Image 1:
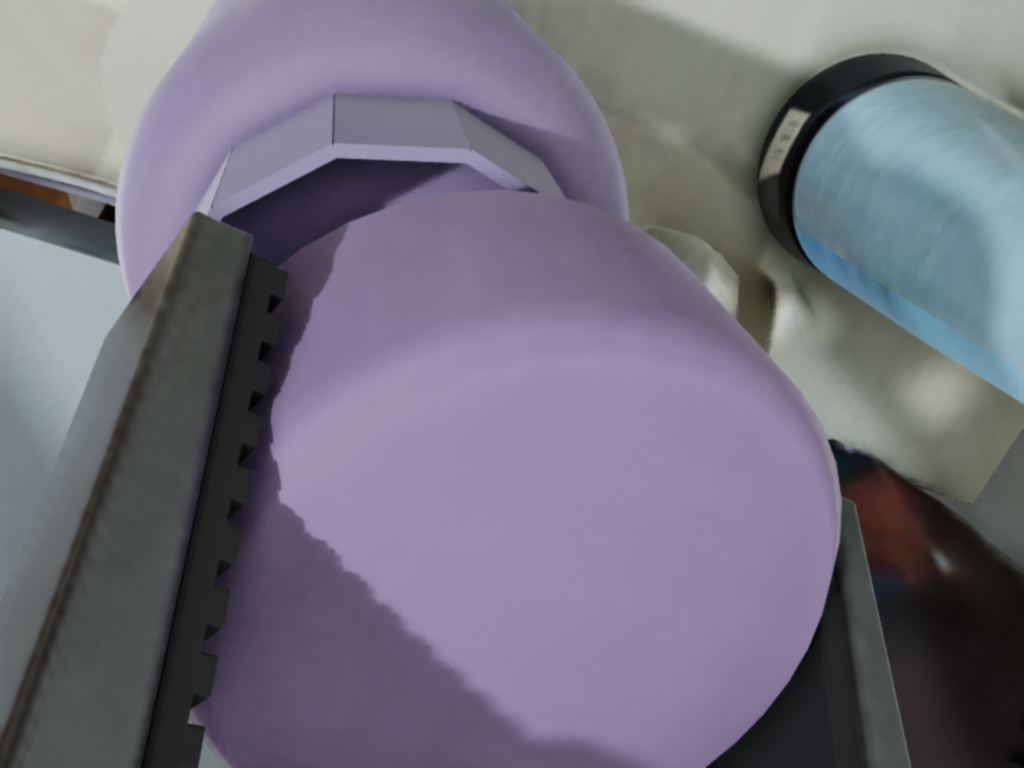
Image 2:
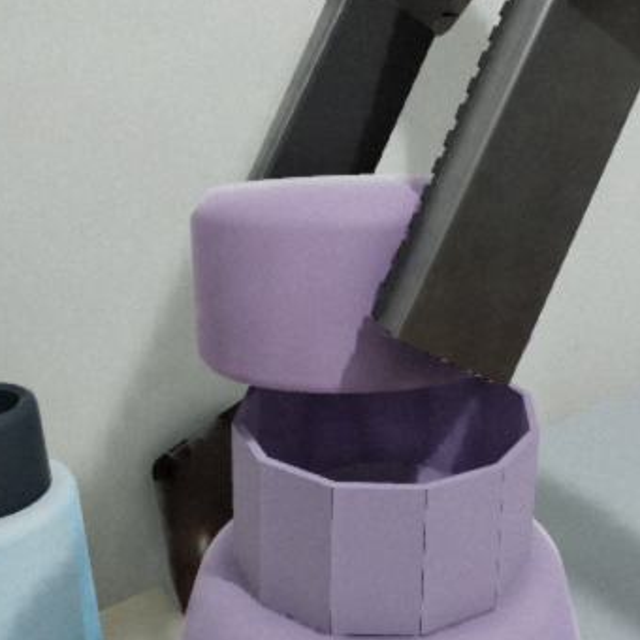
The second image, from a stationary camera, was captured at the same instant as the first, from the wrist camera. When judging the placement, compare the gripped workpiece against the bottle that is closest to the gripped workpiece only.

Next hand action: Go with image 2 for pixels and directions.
Swing the gripped workpiece's tail end 3° right and 7° toward the camera, pivoting on its leading end. Move the gripped workpiece 4 mm right and 7 mm toward the camera. Then guide it straight on.
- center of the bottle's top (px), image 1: (394, 378)
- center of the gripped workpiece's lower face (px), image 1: (467, 452)
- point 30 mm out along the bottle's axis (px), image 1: (411, 541)
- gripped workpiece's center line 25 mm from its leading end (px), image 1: (533, 626)
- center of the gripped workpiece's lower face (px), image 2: (368, 342)
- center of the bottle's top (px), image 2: (388, 407)
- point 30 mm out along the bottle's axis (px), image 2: (394, 231)
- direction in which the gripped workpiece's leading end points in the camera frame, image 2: [0.02, 0.99, 0.10]
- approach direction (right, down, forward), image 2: [-0.05, 0.97, 0.23]
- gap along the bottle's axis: 9 mm
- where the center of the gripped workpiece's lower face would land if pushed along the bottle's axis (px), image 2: (367, 388)
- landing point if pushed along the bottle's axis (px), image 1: (458, 413)
